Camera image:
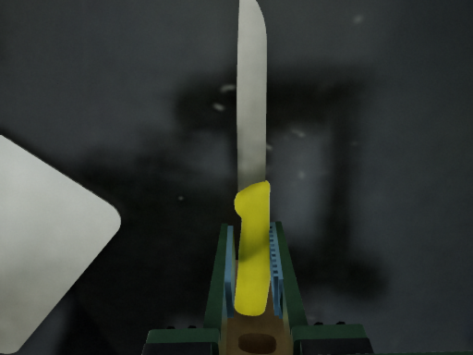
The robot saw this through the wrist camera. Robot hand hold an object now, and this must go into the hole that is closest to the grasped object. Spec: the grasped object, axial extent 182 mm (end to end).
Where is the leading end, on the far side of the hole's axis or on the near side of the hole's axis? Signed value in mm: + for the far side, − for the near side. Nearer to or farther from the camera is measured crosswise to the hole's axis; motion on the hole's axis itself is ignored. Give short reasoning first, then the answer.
Leading end at (250, 312), hole at (257, 343)
Gap along the axis ≈ 11.1 mm
Pushed straight in, it lands at (250, 325)
Its miss has a component of 17.6 px to the far side
Scale that way ≈ 1.35 px/mm
Offset = 17.6 / 1.35 = 13.0 mm
Final answer: 13.0

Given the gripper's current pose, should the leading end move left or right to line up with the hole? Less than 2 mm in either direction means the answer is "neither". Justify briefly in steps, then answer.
Leading end at (250, 312), hole at (257, 343)
Gap along the axis ≈ 11.1 mm
Pushed straight in, it lands at (250, 325)
Its miss has a component of 8.0 px left
Scale that way ≈ 1.61 px/mm
Offset = 8.0 / 1.61 = 5.0 mm
Final answer: Right

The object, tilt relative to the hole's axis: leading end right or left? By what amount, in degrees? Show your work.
Leading end at (250, 312)
50 mm back along its center line: (253, 249)
If it were straight, that would be at (253, 250)
The difference has a component of 0.1 px right
At about 1.78 px/mm, that's 0.1 / 1.78 = 0.1 mm
Its rear end leans asin(0.1 / 50) = 0° that way
Final answer: 0°

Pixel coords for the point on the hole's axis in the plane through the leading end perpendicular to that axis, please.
(257, 330)

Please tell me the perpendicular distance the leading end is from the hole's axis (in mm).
13.9
